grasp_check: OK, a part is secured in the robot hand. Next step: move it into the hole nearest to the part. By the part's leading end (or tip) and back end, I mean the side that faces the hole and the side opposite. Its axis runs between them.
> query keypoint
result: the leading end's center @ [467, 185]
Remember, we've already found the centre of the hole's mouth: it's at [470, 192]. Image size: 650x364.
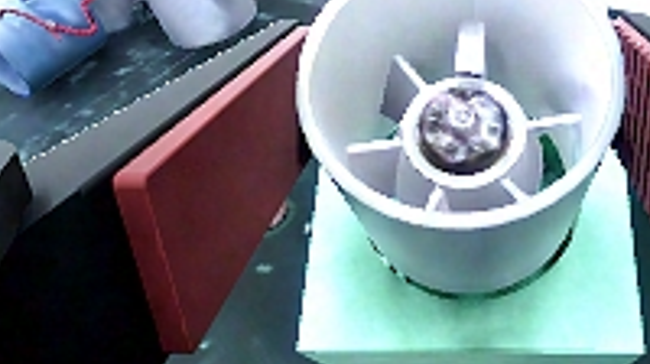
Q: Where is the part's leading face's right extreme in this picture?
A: [575, 173]
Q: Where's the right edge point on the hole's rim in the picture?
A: [579, 179]
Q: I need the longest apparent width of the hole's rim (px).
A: 220
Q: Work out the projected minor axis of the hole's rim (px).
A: 201
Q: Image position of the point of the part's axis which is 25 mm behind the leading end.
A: [464, 144]
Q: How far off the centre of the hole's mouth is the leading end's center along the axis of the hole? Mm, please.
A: 3.5 mm
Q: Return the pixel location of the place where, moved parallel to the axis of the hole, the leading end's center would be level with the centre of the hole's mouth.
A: [467, 190]
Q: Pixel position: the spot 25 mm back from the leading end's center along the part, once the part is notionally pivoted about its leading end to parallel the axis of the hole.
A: [461, 138]
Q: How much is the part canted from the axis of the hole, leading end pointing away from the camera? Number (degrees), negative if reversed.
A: 3
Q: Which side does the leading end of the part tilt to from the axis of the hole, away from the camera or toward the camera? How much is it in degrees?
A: 3 degrees away
